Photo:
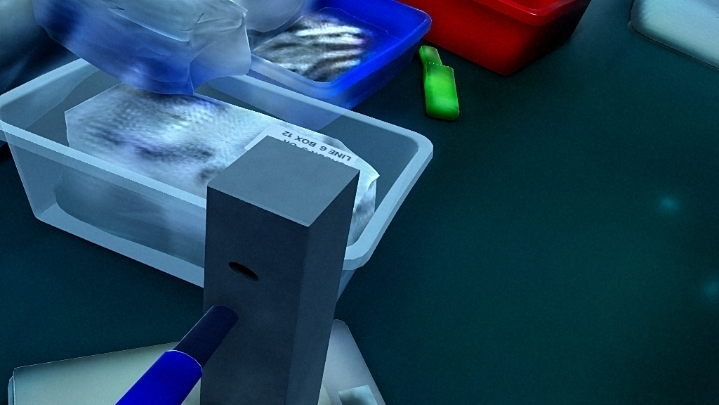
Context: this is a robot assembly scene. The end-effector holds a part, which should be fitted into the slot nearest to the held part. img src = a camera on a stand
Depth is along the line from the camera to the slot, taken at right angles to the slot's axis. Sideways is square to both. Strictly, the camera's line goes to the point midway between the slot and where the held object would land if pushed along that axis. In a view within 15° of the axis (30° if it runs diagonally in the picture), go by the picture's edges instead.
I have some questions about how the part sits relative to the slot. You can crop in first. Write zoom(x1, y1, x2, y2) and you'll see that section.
zoom(110, 220, 290, 400)
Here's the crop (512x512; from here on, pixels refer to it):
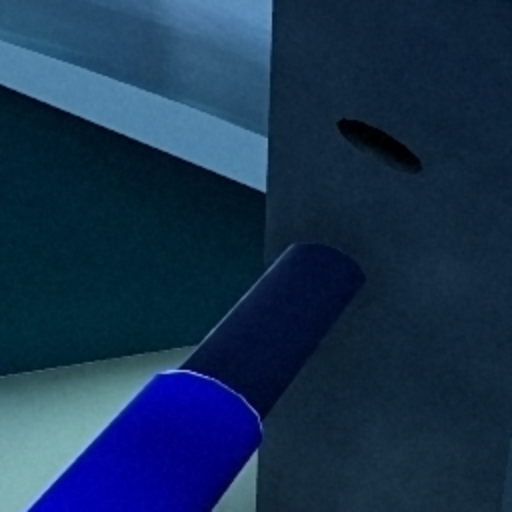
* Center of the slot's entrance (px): (379, 146)
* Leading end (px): (340, 249)
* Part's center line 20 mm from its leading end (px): (211, 403)
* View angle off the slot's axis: 49.3°
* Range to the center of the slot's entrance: 17.8 cm
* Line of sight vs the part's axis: 47.2°
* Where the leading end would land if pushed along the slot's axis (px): (404, 179)
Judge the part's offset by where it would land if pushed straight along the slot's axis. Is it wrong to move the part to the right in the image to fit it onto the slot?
Yes
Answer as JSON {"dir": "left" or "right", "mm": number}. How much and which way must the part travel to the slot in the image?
{"dir": "left", "mm": 3.6}
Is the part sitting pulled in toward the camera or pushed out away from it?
Pushed out away from the camera, 1.0 mm.
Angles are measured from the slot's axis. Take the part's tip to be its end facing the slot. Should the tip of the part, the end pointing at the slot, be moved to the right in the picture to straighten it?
Yes
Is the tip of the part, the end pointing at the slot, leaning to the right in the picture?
No
